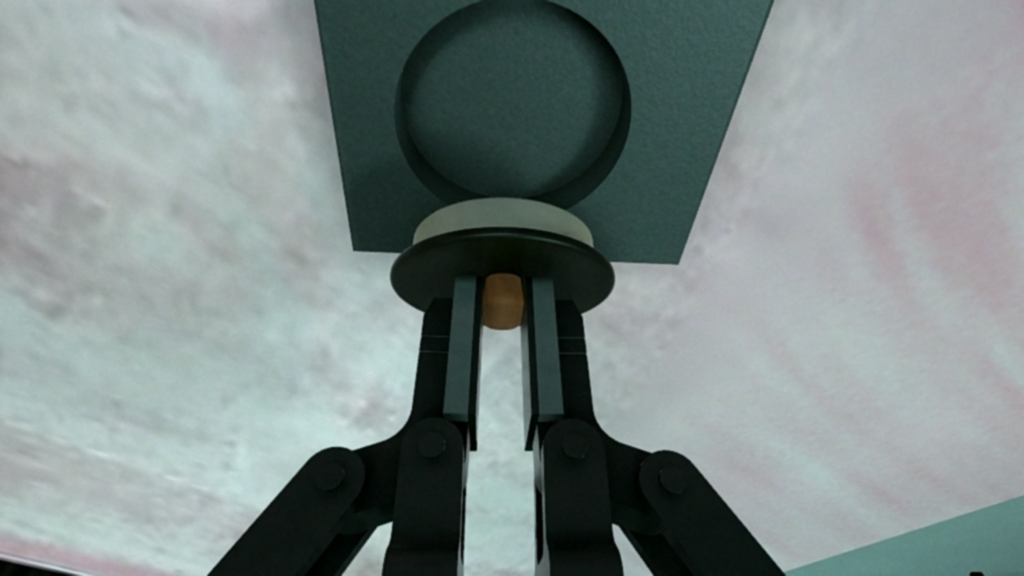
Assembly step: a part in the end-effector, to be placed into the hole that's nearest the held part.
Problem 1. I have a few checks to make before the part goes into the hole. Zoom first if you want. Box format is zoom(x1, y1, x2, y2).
zoom(220, 0, 740, 520)
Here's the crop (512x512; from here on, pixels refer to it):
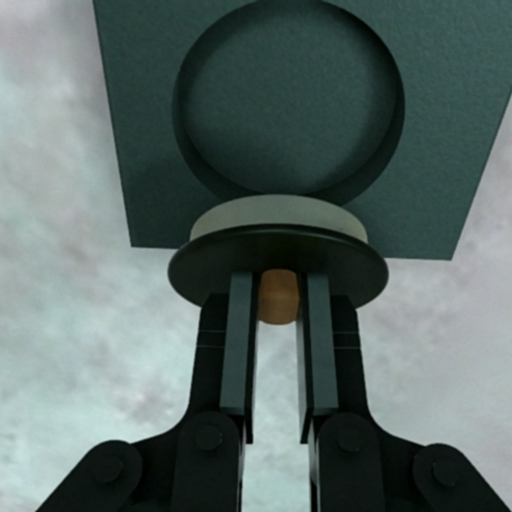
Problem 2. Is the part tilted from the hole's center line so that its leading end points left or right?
right
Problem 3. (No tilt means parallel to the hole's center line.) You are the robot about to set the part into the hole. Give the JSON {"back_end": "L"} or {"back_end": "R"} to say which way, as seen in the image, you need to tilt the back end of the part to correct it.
{"back_end": "R"}
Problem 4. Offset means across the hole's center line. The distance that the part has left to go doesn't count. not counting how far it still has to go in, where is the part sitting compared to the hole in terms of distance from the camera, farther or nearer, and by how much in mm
farther, 28.6 mm
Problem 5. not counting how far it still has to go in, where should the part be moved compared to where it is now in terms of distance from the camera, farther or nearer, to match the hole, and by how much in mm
nearer, 28.6 mm
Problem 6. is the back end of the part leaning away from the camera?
yes
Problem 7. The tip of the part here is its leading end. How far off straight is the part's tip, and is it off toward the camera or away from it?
24.0°, toward the camera
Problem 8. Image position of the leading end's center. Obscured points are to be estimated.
[279, 241]
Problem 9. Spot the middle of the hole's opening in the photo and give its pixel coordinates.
[288, 123]
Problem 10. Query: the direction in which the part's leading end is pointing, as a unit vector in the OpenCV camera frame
[0.00, -0.92, 0.40]
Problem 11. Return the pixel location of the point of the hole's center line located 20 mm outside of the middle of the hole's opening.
[291, 162]
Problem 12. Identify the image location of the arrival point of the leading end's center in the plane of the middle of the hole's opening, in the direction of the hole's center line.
[278, 214]
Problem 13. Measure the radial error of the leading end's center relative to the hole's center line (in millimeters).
28.8 mm
